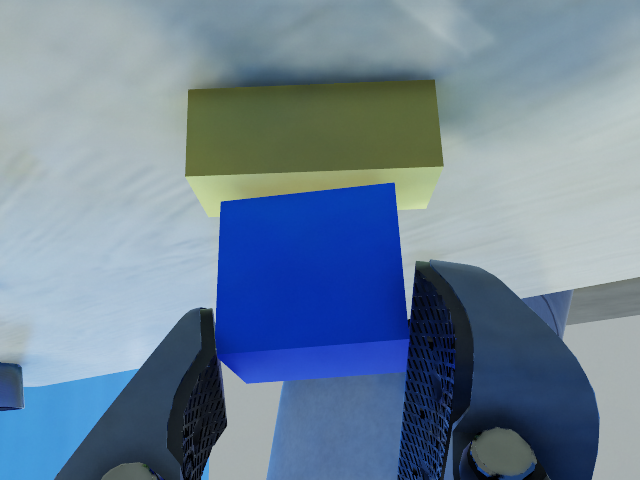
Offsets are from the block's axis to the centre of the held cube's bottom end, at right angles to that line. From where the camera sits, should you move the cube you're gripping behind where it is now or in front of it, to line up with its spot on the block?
In front
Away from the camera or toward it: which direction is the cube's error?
Away from the camera.
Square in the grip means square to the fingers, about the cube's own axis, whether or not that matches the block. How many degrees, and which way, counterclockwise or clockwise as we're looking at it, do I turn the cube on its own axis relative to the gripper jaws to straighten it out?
9 degrees clockwise
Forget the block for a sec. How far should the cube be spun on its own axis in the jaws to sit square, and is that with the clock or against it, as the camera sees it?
9 degrees with the clock
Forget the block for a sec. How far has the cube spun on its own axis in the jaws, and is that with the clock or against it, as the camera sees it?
9 degrees against the clock
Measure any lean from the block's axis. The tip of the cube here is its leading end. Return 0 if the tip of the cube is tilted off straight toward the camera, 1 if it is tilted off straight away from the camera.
1
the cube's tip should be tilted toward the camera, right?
yes
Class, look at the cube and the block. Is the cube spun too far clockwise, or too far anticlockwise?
anticlockwise
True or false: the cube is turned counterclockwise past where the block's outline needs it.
True
